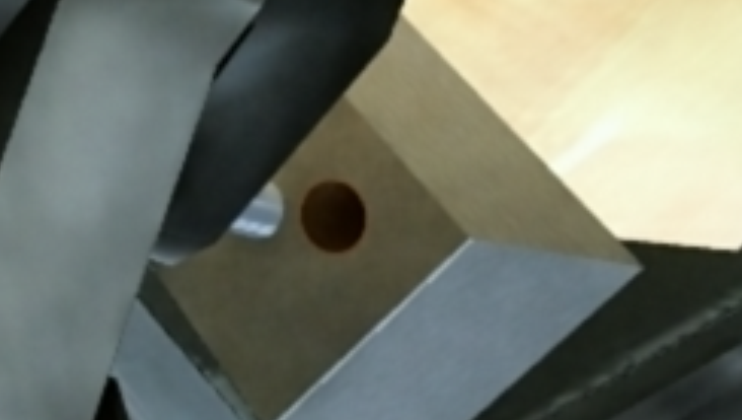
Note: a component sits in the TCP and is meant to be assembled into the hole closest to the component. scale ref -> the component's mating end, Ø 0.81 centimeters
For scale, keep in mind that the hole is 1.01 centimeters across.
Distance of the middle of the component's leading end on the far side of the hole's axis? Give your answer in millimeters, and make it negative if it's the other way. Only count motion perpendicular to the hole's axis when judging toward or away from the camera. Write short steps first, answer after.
Leading end at (261,209), hole at (332,216)
Gap along the axis ≈ 20.7 mm
Pushed straight in, it lands at (345,222)
Its miss has a component of 13.4 px to the near side
Scale that way ≈ 6.54 px/mm
Offset = 13.4 / 6.54 = 2.0 mm
=> -2.0

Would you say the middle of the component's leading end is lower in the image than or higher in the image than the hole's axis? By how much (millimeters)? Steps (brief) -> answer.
Leading end at (261,209), hole at (332,216)
Gap along the axis ≈ 20.7 mm
Pushed straight in, it lands at (345,222)
Its miss has a component of 4.3 px toward the bottom of the picture
Scale that way ≈ 7.16 px/mm
Offset = 4.3 / 7.16 = 0.6 mm
=> 0.6 mm lower

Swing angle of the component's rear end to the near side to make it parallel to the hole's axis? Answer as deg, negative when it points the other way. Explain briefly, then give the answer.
Leading end at (261,209)
10 mm back along its center line: (211,195)
If it were straight, that would be at (217,202)
The difference has a component of 7.0 px to the far side
At about 6.64 px/mm, that's 7.0 / 6.64 = 1.1 mm
Its rear end leans asin(1.1 / 10) = 6° that way, so its leading end points to the near side
=> +6
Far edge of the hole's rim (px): (300,211)
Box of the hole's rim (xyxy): [300, 181, 366, 252]
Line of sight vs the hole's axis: 31°
